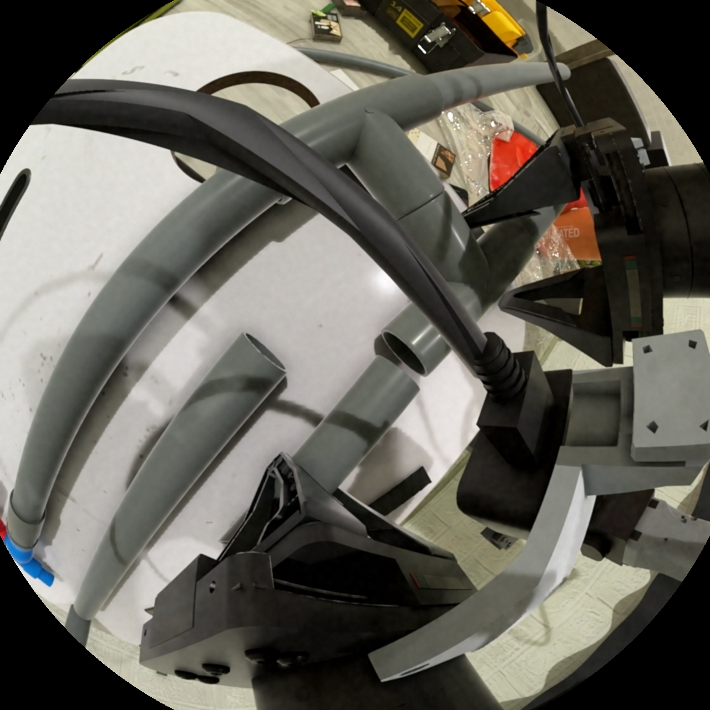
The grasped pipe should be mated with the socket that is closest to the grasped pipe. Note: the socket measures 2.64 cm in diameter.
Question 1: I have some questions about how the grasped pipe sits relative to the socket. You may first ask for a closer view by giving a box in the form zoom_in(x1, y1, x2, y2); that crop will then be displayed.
zoom_in(180, 270, 450, 540)
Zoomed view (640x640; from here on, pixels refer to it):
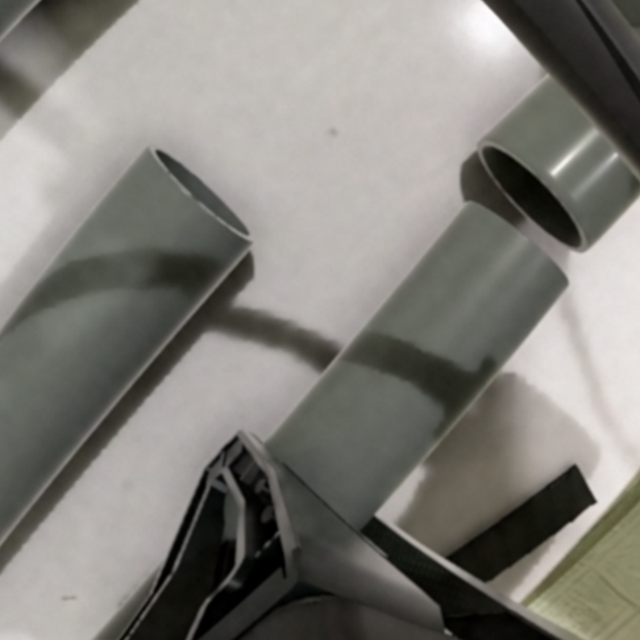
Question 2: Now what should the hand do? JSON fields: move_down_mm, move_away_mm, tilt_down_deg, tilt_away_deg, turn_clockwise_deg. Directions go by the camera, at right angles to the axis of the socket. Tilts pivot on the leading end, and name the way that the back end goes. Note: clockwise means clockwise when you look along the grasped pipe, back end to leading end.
{"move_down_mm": -4.8, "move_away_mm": 1.9, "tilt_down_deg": -7, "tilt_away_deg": -2, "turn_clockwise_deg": 0}
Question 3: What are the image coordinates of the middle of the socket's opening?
(531, 196)
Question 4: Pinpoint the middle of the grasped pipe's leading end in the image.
(518, 243)
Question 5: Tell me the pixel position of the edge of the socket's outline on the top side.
(483, 148)
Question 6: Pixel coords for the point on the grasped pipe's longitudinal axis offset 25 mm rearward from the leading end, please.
(437, 341)
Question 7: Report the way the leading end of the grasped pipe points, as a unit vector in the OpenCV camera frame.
[0.64, -0.76, 0.10]
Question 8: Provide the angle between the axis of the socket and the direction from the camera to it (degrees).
76
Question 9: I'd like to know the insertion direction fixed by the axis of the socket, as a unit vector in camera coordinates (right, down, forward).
[0.73, -0.68, 0.11]
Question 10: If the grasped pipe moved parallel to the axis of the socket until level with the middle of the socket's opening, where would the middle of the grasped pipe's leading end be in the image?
(549, 212)
